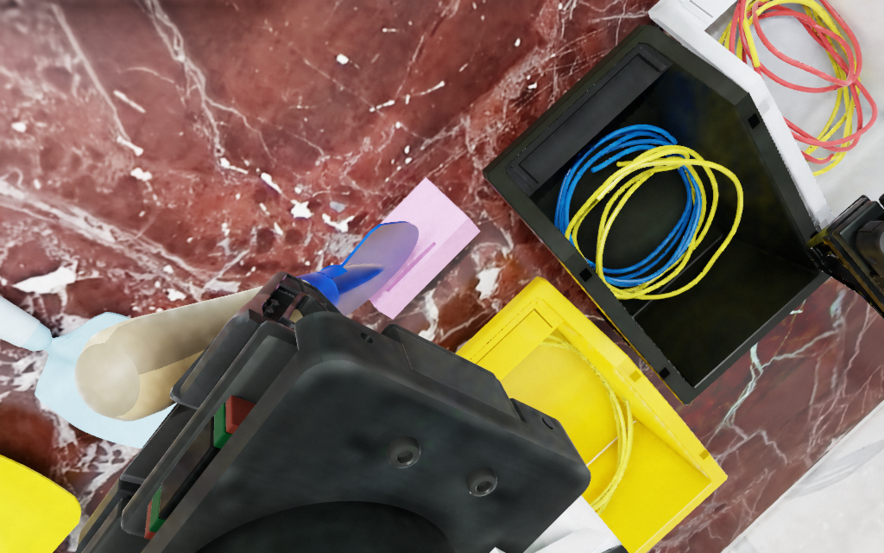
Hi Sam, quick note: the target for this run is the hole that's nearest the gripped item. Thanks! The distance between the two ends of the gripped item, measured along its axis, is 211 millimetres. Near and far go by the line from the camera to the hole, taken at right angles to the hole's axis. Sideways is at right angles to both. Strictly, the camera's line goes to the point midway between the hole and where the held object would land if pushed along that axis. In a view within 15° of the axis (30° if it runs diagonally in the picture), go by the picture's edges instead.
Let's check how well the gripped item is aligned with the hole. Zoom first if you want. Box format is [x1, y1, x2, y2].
[210, 50, 550, 390]
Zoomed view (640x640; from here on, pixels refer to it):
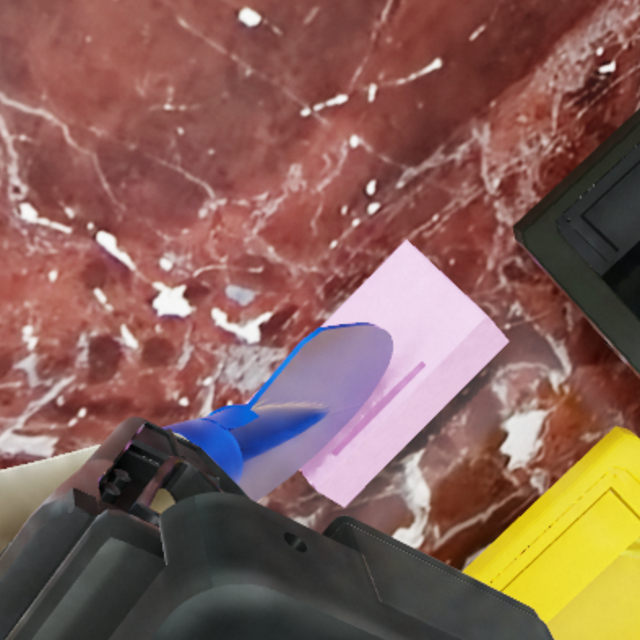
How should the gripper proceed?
Tilt the gripped item's tail end 15 degrees up in the image and 22 degrees farther from the camera, pivoting on its leading end. Move the gripped item 1.4 mm up in the image and 1.3 mm farther from the camera. Then push it straight in.
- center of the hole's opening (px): [377, 408]
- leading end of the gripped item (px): [362, 402]
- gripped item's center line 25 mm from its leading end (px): [331, 412]
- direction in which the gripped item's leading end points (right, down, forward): [0.25, -0.11, 0.96]
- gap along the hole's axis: 9.9 mm
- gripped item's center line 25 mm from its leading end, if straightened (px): [321, 369]
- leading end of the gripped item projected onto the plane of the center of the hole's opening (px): [377, 414]
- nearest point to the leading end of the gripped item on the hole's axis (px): [362, 396]
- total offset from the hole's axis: 1.9 mm
